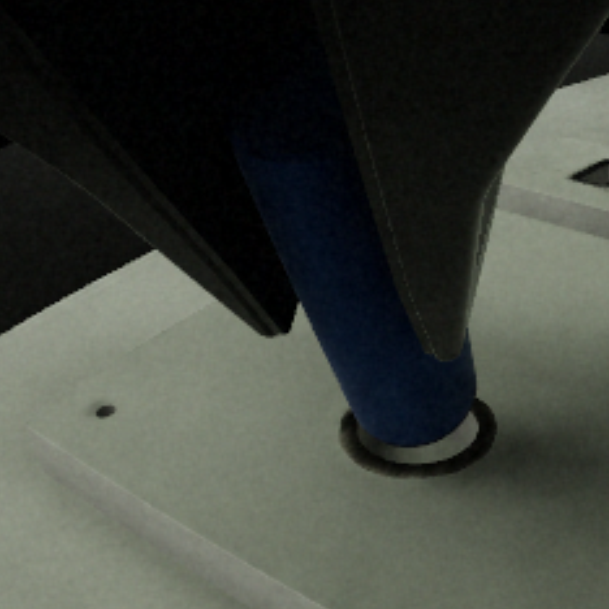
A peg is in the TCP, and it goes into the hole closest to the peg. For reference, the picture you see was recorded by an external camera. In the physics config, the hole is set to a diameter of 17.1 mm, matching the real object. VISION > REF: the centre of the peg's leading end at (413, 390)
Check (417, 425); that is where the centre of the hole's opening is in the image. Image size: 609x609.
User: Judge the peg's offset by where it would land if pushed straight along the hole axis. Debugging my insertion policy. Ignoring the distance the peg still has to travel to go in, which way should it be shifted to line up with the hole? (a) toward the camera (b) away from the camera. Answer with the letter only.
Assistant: b
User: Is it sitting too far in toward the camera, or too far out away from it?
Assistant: Too far in toward the camera
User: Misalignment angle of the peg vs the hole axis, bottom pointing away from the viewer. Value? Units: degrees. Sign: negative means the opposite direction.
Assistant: 28
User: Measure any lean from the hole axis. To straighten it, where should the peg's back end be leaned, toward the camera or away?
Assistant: It should be leaned away from the camera.
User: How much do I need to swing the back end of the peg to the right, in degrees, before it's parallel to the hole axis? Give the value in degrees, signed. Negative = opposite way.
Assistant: 8
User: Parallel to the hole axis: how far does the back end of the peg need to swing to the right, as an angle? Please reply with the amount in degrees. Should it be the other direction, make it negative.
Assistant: 8
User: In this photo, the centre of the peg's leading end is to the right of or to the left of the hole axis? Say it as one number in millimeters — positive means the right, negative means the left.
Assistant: -0.4
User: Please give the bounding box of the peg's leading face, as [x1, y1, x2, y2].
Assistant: [351, 336, 477, 449]
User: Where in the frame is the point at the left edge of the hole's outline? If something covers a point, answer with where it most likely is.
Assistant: (356, 427)
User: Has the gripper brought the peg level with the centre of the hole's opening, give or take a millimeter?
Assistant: no
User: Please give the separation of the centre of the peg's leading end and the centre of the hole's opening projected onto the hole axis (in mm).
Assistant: 12.2 mm
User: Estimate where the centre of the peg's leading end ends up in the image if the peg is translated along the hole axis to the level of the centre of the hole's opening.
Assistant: (416, 467)
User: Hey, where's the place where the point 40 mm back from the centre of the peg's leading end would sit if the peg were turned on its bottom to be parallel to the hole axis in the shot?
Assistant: (416, 61)
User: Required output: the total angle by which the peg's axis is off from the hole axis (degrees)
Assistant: 29°
